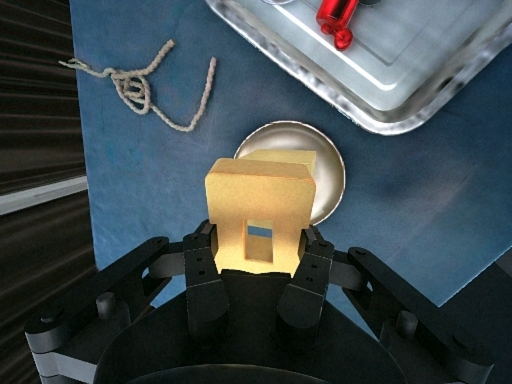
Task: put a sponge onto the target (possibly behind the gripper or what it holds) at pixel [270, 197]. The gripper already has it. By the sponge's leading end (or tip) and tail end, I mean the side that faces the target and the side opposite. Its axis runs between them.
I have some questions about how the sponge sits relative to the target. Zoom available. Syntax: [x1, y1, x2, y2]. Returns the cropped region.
[170, 130, 350, 310]
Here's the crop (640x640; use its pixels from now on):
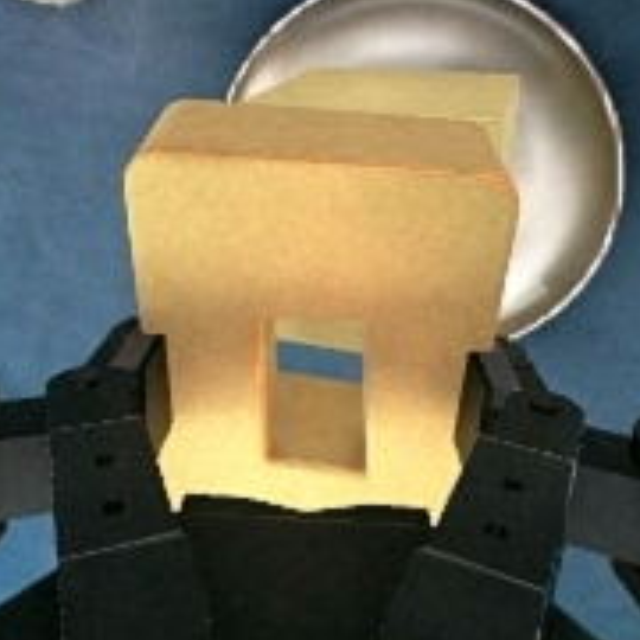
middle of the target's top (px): (356, 241)
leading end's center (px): (317, 312)
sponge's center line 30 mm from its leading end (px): (311, 401)
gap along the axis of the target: 26.7 mm
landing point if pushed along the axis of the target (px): (348, 266)
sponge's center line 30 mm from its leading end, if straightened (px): (268, 381)
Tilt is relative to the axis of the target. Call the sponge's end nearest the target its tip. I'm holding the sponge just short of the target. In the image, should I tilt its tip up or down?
Down
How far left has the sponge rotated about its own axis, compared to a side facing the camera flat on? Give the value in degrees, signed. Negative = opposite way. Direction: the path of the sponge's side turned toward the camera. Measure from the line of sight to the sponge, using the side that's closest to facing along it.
+1
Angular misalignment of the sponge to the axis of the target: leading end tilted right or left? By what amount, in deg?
left, 17°
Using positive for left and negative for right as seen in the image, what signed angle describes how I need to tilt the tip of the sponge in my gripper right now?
-17°
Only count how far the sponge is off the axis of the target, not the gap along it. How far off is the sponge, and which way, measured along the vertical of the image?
7.7 mm toward the bottom
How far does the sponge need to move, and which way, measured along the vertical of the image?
7.7 mm toward the top
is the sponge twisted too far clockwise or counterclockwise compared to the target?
clockwise
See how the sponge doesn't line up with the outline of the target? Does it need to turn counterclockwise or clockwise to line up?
counterclockwise
